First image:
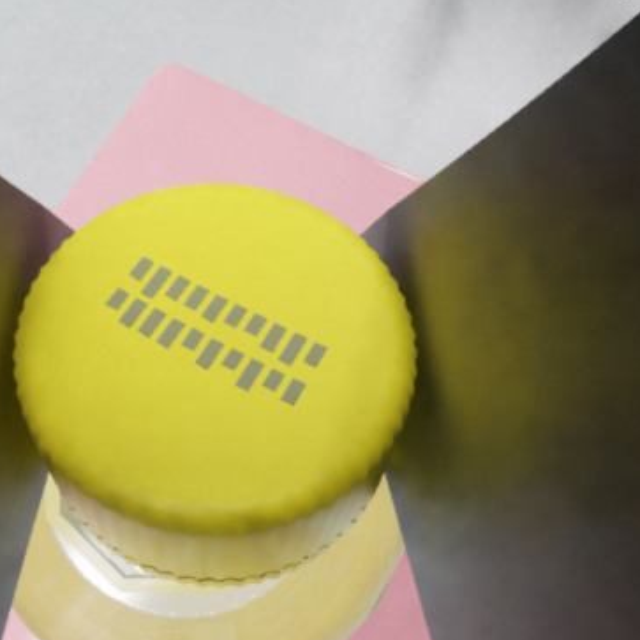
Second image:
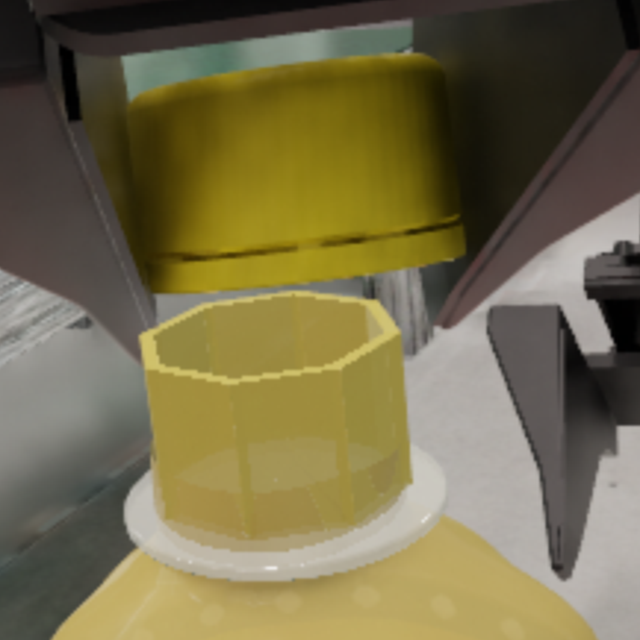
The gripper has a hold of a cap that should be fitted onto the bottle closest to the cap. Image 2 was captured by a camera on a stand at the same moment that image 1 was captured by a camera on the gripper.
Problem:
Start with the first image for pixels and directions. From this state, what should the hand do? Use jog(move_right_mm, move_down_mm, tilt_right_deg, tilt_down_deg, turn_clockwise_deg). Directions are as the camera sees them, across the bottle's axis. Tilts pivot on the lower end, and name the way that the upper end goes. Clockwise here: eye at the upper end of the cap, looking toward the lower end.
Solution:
jog(-4.7, 4.1, 0, 14, 0)
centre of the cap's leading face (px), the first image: (217,428)
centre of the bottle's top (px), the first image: (169,472)
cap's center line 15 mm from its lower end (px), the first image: (215,359)
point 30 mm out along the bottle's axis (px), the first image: (136,431)
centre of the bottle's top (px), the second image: (266,333)
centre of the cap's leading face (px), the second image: (304,272)
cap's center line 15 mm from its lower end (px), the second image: (286,122)
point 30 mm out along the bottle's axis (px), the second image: (232,28)
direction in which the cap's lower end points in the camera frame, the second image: [0.13, 0.99, 0.09]
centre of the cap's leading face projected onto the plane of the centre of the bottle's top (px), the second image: (308,314)
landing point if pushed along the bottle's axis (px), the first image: (218,434)
